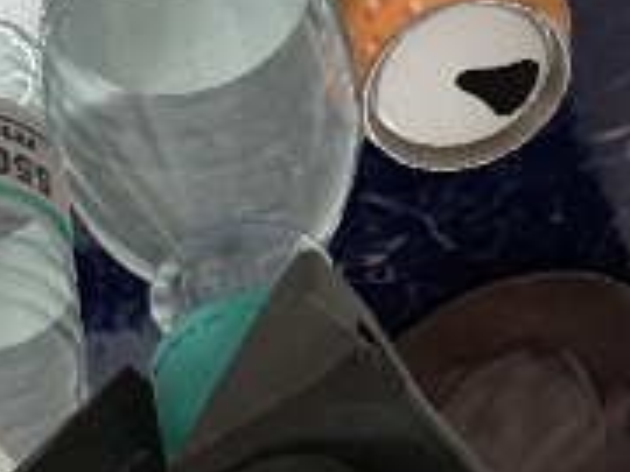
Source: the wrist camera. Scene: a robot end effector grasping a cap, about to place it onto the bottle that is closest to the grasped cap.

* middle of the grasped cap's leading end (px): [255, 359]
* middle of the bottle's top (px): [243, 294]
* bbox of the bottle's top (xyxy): [150, 228, 334, 353]
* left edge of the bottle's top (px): [151, 314]
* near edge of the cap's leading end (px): [240, 291]
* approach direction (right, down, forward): [-0.18, -0.72, 0.67]
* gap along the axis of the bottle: 24.2 mm
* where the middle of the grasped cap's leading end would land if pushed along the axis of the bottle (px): [230, 243]
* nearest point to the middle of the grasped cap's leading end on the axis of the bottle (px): [268, 408]
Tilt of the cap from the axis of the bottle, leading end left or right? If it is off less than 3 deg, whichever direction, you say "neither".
neither
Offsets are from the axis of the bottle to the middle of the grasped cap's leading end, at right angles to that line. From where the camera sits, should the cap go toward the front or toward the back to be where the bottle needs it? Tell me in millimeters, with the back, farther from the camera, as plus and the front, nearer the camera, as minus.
+13.2 mm
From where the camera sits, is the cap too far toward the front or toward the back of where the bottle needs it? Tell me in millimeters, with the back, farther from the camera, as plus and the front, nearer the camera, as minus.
-13.2 mm
